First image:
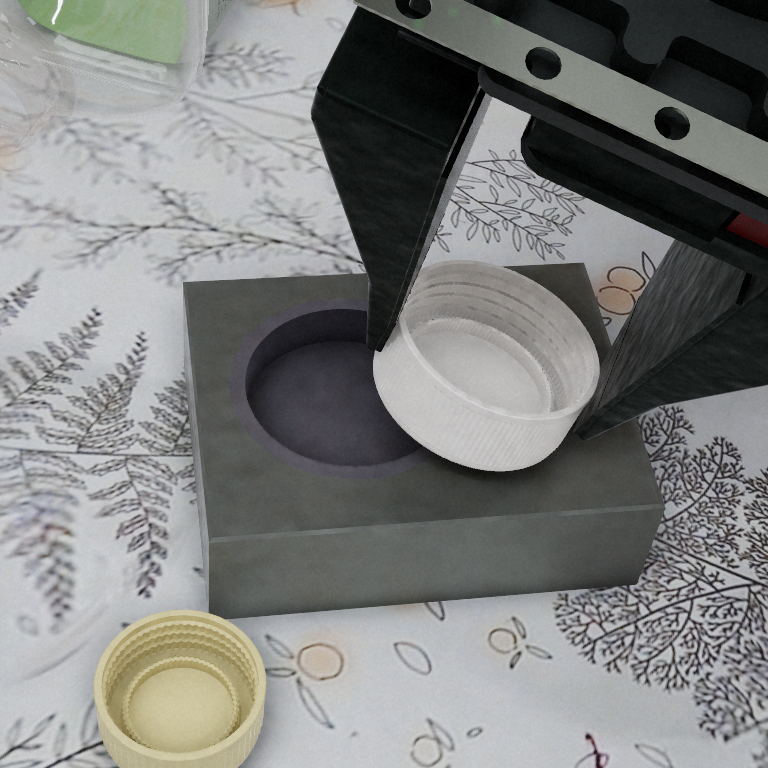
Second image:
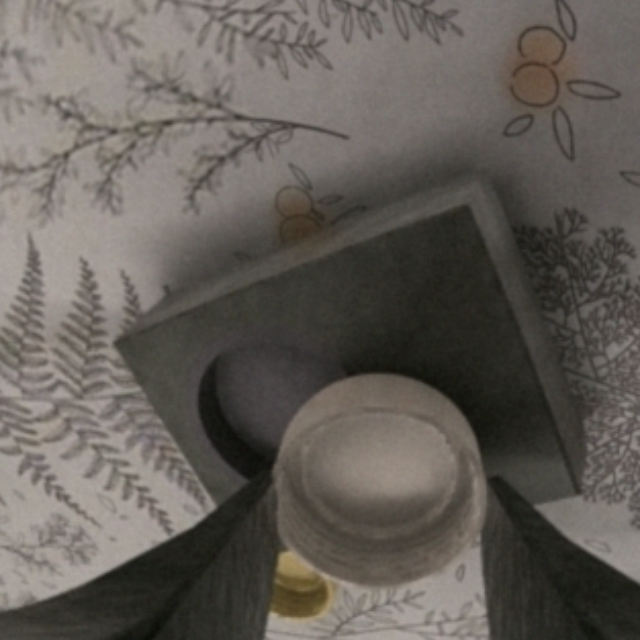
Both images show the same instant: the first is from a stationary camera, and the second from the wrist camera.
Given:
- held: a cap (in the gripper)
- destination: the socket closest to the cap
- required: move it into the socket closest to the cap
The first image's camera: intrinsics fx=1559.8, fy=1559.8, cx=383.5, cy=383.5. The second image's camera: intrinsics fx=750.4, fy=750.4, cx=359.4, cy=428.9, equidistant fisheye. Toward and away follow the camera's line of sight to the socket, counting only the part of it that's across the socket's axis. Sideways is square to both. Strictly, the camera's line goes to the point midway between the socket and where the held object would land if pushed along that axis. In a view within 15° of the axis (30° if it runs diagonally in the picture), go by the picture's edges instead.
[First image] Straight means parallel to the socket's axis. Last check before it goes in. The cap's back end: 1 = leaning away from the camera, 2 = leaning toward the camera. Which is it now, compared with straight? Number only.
1

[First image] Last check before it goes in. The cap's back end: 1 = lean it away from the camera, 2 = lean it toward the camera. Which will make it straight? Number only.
2

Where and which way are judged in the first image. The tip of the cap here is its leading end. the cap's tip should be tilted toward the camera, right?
no

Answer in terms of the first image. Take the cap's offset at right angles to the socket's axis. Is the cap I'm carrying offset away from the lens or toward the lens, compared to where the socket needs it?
It's offset toward the lens.

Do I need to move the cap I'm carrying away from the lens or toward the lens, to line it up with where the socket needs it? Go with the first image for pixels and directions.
I need to move it away from the lens.

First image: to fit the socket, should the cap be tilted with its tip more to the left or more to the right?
right

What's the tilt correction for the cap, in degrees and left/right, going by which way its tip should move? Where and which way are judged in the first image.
14° right

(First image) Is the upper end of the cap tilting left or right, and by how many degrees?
Right, 14 degrees

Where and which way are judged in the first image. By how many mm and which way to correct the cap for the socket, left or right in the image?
23 mm left

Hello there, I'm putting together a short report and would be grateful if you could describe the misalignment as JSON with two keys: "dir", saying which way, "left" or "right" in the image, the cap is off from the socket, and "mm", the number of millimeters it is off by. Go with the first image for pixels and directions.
{"dir": "right", "mm": 23}

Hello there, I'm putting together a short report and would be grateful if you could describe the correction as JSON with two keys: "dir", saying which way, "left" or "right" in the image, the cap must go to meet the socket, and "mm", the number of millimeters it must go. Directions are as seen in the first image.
{"dir": "left", "mm": 23}
